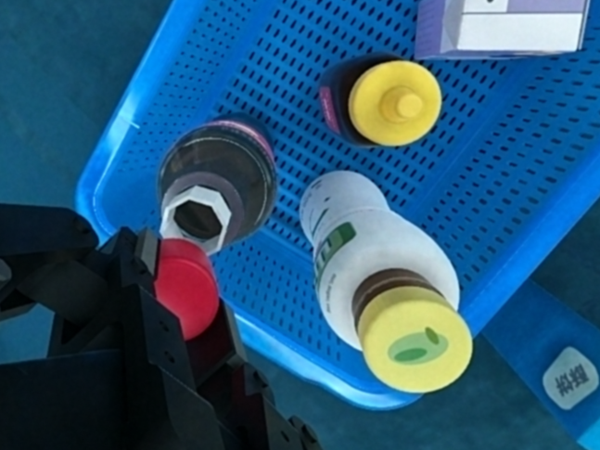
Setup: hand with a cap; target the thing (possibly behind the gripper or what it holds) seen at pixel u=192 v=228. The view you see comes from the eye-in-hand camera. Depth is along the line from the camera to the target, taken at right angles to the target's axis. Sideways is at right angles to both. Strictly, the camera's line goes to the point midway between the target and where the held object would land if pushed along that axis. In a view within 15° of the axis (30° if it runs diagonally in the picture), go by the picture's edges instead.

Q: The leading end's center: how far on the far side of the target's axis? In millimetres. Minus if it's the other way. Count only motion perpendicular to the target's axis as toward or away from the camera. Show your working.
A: Leading end at (172, 277), target at (192, 228)
Gap along the axis ≈ 5.8 mm
Pushed straight on, it lands at (175, 271)
Its miss has a component of 46.2 px farther from the camera
Scale that way ≈ 2.54 px/mm
Offset = 46.2 / 2.54 = 18.2 mm
Answer: 18.2
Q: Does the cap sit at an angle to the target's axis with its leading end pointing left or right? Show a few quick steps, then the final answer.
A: Leading end at (172, 277)
20 mm back along its center line: (173, 301)
If it were straight, that would be at (160, 301)
The difference has a component of 11.6 px right
At about 3.12 px/mm, that's 11.6 / 3.12 = 3.7 mm
Its rear end leans asin(3.7 / 20) = 11° that way, so its leading end points left
Answer: Left
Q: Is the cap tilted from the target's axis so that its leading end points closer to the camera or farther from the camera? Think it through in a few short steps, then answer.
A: Leading end at (172, 277)
20 mm back along its center line: (173, 301)
If it were straight, that would be at (160, 301)
The difference has a component of 5.3 px closer to the camera
At about 2.81 px/mm, that's 5.3 / 2.81 = 1.9 mm
Its rear end leans asin(1.9 / 20) = 5° that way, so its leading end points farther from the camera
Answer: Farther
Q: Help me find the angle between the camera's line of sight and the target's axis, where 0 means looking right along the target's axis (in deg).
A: 19 degrees
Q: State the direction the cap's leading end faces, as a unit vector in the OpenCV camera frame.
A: [-0.05, -0.23, 0.97]
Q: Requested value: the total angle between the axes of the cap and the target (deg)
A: 12 degrees
